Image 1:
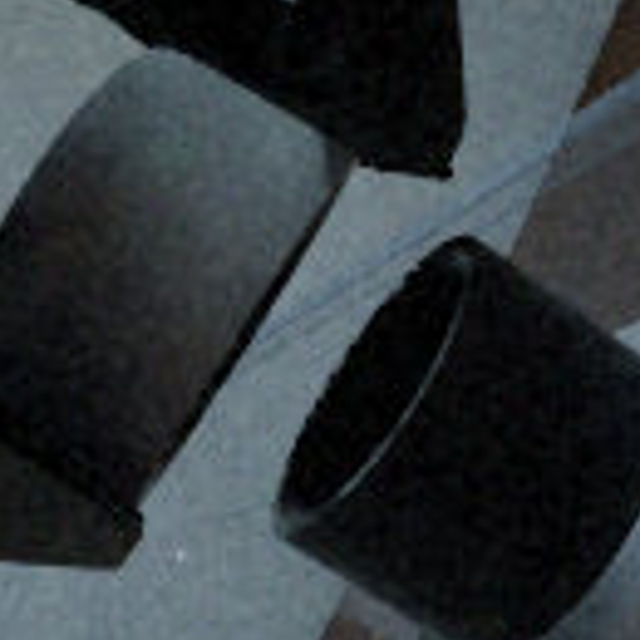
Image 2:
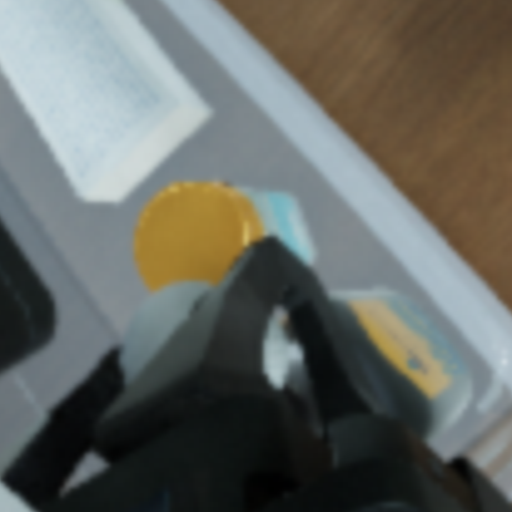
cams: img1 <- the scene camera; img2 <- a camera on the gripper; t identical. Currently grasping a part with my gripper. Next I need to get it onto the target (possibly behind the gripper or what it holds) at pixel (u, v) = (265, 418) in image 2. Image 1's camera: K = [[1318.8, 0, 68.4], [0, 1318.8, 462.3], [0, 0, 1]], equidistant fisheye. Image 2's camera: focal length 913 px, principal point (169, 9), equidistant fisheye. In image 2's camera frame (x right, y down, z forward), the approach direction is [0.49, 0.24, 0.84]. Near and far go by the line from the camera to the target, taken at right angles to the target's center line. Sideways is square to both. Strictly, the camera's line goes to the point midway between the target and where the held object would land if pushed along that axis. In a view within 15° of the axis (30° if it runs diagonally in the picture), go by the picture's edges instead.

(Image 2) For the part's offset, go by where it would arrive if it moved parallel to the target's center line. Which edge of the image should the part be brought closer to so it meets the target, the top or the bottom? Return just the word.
bottom
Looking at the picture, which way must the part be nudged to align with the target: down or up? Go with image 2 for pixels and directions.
Down
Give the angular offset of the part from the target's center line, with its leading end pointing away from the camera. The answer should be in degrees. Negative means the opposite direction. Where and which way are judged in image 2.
-0.9
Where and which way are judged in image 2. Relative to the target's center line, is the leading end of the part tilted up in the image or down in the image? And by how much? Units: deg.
11.1° down
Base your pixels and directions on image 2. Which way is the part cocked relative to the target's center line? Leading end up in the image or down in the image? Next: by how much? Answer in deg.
11.1° down
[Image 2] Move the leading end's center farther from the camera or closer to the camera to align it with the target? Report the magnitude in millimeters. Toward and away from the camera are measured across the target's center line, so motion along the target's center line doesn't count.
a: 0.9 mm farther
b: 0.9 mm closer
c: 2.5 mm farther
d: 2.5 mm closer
d
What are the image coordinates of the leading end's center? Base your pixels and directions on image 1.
(247, 335)
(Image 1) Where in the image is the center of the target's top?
(372, 384)
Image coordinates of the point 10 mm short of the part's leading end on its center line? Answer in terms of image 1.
(129, 261)
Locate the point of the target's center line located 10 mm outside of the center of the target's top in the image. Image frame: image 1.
(236, 296)
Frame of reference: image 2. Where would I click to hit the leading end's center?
(223, 360)
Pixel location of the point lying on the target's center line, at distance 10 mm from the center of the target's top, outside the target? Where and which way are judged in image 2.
(245, 426)
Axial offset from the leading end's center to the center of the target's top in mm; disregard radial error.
5.8 mm
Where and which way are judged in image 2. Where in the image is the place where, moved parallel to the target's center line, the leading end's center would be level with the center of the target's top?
(235, 357)
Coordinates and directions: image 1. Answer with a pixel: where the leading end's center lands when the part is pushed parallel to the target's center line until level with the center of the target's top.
(314, 378)
